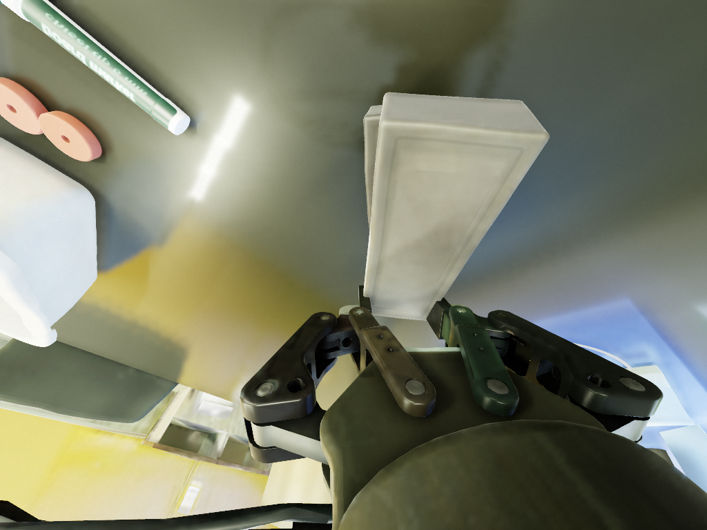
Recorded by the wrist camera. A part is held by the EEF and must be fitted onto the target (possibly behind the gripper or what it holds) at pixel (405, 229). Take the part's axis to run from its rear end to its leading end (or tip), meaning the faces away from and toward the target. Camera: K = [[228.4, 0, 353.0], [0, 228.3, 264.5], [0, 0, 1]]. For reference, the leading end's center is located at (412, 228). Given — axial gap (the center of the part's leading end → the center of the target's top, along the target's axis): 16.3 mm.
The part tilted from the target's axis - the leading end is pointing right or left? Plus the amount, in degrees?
left, 1 degree
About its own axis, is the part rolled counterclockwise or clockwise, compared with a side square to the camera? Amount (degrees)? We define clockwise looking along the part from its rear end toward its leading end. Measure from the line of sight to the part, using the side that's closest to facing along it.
clockwise, 15 degrees
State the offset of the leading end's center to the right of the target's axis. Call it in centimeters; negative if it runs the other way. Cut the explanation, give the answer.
0.41
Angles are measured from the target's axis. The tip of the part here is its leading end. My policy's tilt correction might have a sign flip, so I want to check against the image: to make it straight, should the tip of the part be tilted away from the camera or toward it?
The tip should be tilted away from the camera.
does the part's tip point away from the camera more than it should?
no
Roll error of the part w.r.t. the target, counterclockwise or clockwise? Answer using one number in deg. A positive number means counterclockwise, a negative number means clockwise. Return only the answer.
-8
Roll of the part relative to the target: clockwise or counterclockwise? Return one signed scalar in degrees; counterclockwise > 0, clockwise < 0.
-8
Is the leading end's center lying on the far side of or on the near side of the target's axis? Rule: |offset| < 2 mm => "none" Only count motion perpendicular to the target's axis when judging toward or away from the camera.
near side
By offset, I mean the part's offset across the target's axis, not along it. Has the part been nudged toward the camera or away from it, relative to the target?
Toward it
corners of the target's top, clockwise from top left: (360, 116), (470, 107), (431, 293), (372, 290)
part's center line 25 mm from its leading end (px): (414, 263)
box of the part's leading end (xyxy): [364, 90, 524, 290]
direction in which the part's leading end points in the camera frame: [0.11, -0.79, 0.60]
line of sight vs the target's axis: 36 degrees
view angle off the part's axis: 44 degrees
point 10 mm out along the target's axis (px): (405, 238)
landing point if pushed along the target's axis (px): (411, 213)
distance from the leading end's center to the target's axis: 1.22 cm
